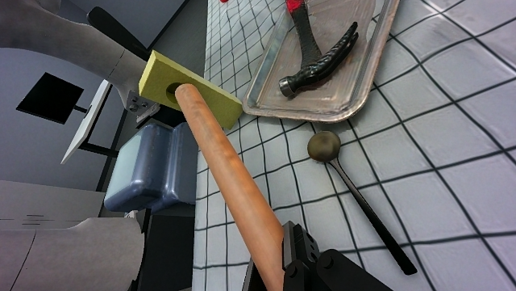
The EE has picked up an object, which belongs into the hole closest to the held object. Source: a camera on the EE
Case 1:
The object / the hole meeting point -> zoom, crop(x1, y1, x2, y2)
crop(140, 60, 250, 170)
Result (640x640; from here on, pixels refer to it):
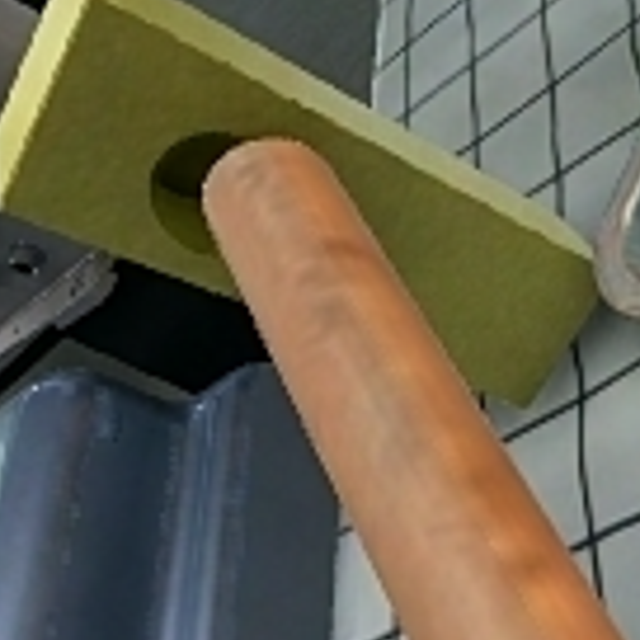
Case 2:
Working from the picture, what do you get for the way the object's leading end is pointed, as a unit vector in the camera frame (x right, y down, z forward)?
[-0.51, -0.69, 0.51]
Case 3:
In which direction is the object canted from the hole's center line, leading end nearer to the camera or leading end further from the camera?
Nearer
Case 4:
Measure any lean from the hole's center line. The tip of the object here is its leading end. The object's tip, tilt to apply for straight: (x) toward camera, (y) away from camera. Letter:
y
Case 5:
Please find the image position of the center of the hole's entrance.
(222, 197)
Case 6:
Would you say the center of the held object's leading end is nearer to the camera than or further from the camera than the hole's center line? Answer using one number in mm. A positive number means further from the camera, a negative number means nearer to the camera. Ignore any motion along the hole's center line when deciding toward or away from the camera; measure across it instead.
-4.7
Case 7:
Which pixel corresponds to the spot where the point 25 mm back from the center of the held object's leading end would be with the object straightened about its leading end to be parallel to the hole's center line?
(297, 246)
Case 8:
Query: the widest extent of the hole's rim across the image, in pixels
142 px
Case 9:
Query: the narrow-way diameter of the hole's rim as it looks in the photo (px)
123 px
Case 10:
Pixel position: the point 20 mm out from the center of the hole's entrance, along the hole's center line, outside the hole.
(238, 233)
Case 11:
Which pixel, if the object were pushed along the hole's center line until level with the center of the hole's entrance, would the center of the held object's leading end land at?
(254, 163)
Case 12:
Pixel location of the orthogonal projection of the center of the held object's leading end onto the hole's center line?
(237, 232)
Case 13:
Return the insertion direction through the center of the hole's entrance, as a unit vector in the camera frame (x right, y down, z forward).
[-0.48, -0.59, 0.66]
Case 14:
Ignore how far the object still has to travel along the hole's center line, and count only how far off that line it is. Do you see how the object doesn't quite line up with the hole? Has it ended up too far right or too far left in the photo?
It's ended up too far right.
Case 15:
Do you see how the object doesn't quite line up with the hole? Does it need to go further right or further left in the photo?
It needs to go further left.
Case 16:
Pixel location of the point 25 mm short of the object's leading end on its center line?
(308, 264)
